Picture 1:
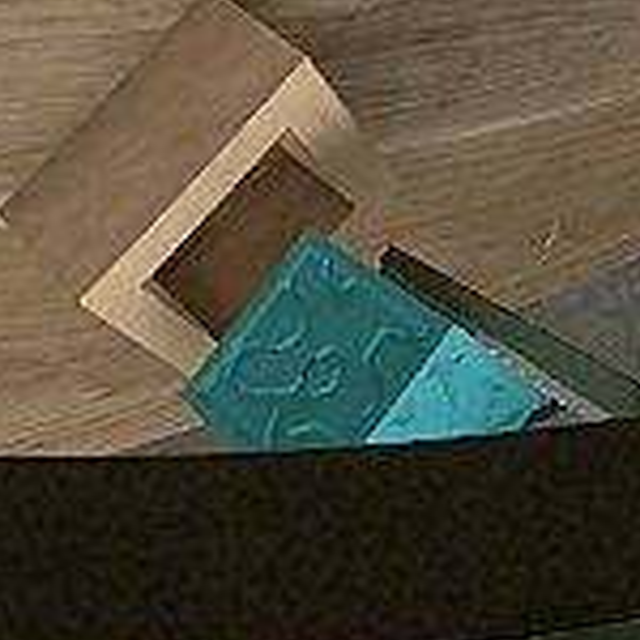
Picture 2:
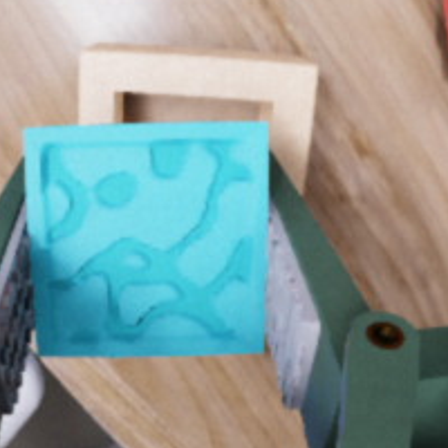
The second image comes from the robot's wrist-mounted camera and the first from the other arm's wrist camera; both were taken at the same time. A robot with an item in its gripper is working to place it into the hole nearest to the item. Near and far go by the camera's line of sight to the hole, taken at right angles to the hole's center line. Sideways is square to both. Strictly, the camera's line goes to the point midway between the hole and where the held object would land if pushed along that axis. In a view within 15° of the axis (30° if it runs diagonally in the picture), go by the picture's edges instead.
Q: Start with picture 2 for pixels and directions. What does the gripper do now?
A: Swing the item's tail end 3° left and 12° farther from the camera, pivoting on its leading end. Roll it 4° clockwise, as seen from its tail end. Shift the item 12 mm right and 3 mm closer to the camera. Then guide it straight in.
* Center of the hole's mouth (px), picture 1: [256, 244]
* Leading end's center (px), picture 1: [299, 347]
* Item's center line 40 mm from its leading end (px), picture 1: [405, 429]
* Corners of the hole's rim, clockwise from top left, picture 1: [288, 125], [357, 206], [225, 349], [139, 286]
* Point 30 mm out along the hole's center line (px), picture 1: [334, 312]
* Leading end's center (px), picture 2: [148, 208]
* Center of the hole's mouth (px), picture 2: [188, 172]
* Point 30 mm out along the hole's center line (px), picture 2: [189, 203]
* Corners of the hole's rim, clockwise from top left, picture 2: [113, 91], [273, 101], [256, 248], [109, 238]
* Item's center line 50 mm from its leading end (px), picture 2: [148, 245]
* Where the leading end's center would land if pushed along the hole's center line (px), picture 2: [153, 179]
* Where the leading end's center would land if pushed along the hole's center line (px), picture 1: [229, 282]
